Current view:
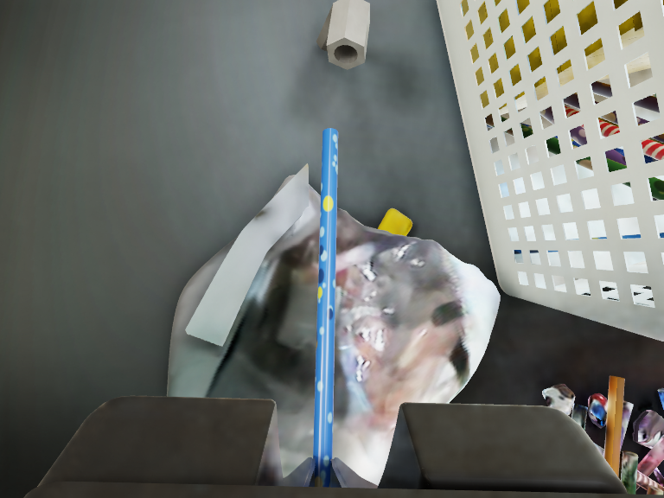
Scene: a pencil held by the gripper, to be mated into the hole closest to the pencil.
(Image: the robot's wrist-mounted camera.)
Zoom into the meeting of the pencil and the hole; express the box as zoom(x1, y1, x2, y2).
zoom(240, 20, 440, 220)
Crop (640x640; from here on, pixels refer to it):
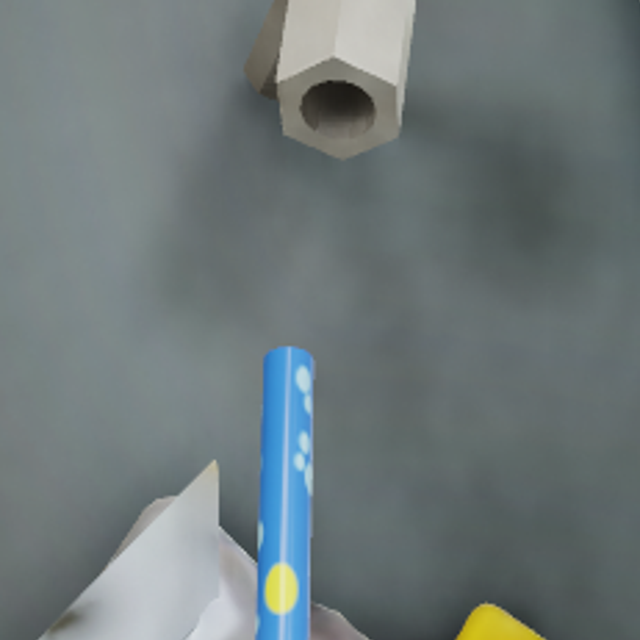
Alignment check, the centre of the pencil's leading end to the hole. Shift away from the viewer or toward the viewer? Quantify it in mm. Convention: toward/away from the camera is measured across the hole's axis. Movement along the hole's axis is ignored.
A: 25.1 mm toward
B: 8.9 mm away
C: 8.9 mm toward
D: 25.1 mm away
C
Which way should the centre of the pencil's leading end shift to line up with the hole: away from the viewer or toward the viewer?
toward
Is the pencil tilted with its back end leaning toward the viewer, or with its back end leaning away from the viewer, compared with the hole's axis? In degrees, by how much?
away, 1°
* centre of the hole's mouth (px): [338, 110]
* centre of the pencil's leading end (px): [288, 359]
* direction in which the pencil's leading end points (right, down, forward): [0.02, -0.96, 0.29]
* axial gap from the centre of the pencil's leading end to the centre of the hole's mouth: 35.3 mm
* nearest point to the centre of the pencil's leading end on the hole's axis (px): [307, 323]
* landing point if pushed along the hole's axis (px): [318, 154]
